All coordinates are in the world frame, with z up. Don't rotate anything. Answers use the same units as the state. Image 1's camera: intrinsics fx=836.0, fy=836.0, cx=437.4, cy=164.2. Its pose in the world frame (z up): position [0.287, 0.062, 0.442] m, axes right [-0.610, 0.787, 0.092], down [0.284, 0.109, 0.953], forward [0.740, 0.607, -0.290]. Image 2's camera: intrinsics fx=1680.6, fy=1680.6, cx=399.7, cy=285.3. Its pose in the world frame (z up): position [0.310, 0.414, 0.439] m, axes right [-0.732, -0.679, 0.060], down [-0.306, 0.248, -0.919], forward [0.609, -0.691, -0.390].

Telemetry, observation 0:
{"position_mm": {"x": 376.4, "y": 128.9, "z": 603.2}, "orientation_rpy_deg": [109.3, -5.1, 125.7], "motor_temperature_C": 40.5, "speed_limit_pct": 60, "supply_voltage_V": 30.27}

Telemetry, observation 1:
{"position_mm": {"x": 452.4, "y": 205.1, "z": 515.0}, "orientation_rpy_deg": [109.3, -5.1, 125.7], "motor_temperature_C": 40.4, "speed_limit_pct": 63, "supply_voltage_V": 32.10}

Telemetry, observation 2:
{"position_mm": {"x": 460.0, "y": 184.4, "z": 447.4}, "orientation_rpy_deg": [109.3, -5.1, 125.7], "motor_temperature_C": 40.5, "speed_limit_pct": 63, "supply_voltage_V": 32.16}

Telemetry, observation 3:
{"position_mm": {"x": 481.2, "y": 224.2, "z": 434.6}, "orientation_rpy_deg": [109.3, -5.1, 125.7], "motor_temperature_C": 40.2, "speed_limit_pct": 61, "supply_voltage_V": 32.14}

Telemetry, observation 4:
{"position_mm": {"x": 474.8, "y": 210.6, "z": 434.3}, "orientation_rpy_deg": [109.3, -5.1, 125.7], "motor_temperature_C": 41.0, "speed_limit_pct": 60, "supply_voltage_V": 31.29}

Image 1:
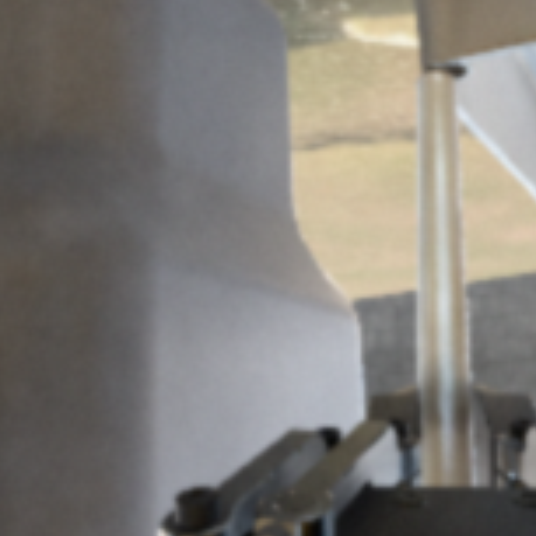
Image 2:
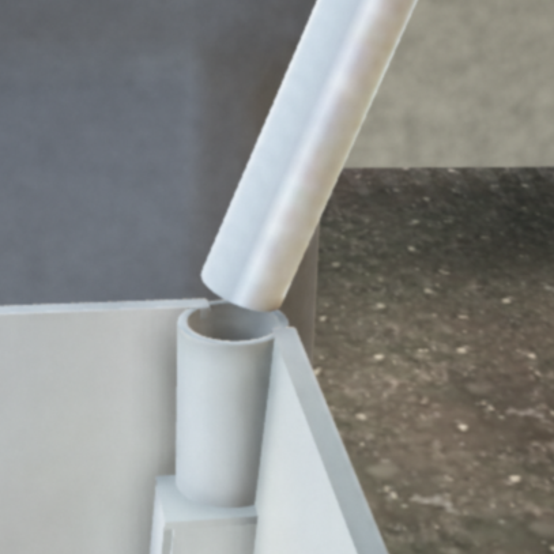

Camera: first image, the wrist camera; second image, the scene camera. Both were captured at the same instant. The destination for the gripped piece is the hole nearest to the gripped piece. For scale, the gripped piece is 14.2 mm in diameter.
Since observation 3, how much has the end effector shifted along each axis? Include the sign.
{"x": -6.4, "y": -13.6, "z": -0.3}
